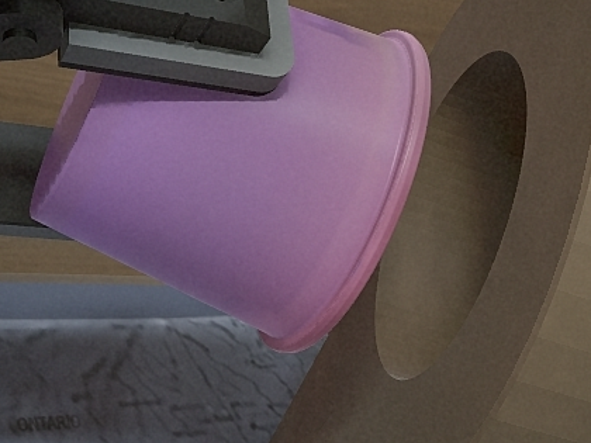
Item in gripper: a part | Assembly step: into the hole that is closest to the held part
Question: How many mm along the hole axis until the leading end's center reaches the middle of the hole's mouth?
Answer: 20 mm
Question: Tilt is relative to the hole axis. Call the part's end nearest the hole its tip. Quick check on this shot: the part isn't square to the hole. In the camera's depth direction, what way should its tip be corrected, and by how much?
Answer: Toward the camera, 5°
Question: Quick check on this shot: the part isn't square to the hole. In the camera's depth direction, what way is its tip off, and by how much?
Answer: Away from the camera, 5°
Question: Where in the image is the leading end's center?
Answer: [343, 191]
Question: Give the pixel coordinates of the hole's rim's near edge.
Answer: [504, 231]
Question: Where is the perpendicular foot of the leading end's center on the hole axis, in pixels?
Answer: [351, 181]
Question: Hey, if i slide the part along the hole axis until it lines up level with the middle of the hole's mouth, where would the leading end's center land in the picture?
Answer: [433, 221]
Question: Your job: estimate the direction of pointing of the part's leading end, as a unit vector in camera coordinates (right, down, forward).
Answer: [0.86, 0.36, 0.36]
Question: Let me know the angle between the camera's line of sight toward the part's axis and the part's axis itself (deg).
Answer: 71°
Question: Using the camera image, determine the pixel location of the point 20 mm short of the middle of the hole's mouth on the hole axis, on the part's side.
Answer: [351, 181]
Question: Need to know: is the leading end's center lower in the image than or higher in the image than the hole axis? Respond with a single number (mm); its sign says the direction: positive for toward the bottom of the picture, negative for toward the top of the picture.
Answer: +2
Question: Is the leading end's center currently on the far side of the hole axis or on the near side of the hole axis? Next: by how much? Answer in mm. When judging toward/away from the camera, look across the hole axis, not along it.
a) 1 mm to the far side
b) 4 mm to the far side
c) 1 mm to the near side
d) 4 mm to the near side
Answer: b
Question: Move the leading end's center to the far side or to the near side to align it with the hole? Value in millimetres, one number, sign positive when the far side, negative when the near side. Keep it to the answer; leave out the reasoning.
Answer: -4
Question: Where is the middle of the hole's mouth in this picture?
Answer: [443, 212]
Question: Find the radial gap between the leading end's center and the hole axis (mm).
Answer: 5 mm
